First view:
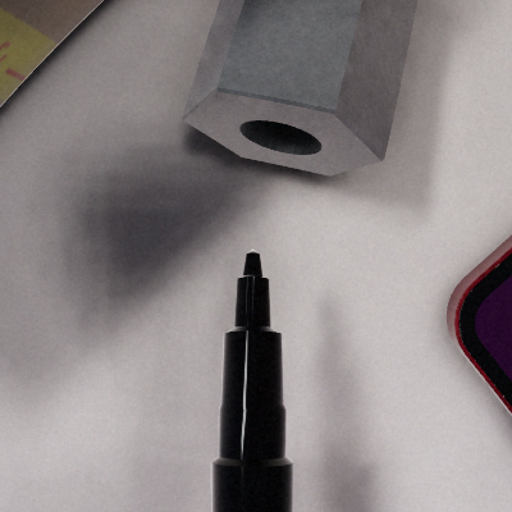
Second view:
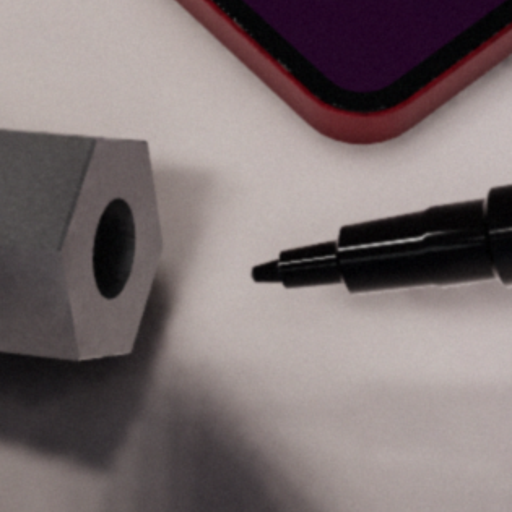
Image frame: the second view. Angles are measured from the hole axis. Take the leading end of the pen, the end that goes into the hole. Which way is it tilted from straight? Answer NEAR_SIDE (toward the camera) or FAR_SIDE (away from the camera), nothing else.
NEAR_SIDE
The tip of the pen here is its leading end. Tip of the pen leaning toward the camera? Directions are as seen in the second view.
Yes
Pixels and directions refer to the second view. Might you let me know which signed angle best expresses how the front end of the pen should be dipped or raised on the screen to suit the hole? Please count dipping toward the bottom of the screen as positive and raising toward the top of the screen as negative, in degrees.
-14.2°
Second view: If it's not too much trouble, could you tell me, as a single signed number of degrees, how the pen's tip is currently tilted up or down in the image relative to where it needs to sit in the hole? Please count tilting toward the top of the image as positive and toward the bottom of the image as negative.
-14.2°
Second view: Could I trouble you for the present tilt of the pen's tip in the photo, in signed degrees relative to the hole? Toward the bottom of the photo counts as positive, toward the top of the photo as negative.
+14.2°
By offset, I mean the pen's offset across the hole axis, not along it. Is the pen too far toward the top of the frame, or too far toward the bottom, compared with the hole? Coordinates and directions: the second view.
Too far toward the bottom
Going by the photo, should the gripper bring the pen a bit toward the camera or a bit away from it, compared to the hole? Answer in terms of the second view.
A bit toward the camera, 3 mm.
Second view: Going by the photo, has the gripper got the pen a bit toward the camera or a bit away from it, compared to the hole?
A bit away from the camera, 3 mm.
